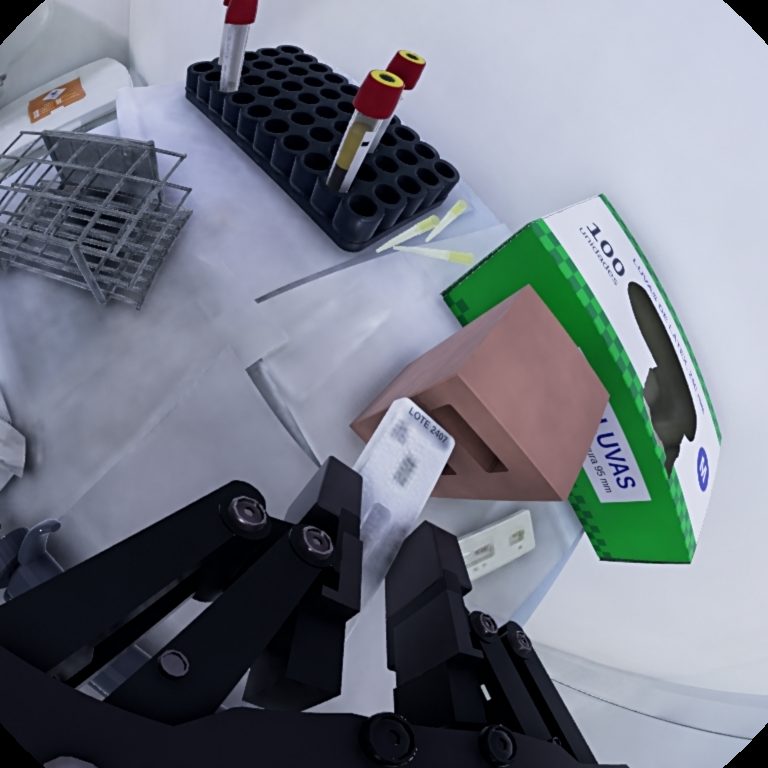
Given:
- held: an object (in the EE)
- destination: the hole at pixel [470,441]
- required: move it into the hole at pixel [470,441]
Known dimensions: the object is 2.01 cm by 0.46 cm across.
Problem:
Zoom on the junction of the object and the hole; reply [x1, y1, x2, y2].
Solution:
[280, 320, 560, 600]
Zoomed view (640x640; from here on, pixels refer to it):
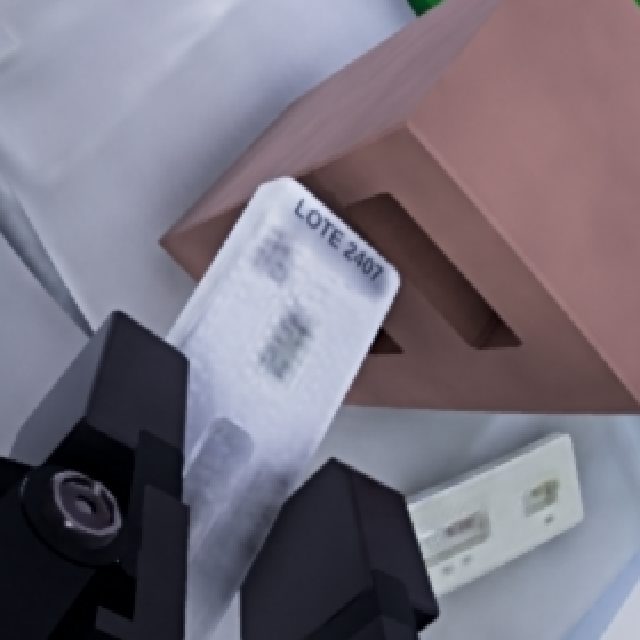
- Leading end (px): (336, 227)
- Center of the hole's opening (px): (434, 277)
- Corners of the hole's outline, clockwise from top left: (341, 207), (388, 190), (526, 346), (472, 350)
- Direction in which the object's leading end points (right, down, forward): [0.48, -0.74, 0.46]
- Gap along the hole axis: 3.5 mm
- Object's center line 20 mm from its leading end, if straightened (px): (226, 357)
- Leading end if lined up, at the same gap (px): (419, 298)
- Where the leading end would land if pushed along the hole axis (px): (353, 207)
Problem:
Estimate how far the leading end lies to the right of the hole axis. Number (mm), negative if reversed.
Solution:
-12.5
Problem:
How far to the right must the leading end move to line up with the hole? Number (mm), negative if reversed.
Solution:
12.5
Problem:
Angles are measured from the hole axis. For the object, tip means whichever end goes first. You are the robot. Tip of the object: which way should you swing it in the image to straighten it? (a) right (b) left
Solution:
a
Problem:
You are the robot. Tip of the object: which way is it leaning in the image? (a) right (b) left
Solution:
b
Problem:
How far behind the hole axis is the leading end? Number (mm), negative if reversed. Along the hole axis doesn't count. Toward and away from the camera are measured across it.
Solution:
-1.5
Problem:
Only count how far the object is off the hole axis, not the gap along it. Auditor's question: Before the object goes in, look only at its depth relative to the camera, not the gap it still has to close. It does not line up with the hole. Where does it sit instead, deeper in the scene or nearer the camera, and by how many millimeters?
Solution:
Nearer the camera, 1.5 mm
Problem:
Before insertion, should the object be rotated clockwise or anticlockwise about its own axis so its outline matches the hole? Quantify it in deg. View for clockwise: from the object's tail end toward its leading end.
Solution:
7 degrees anticlockwise
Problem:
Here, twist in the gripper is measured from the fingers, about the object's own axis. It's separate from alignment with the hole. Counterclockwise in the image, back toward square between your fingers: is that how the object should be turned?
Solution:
Yes
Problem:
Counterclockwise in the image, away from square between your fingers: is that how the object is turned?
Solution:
No
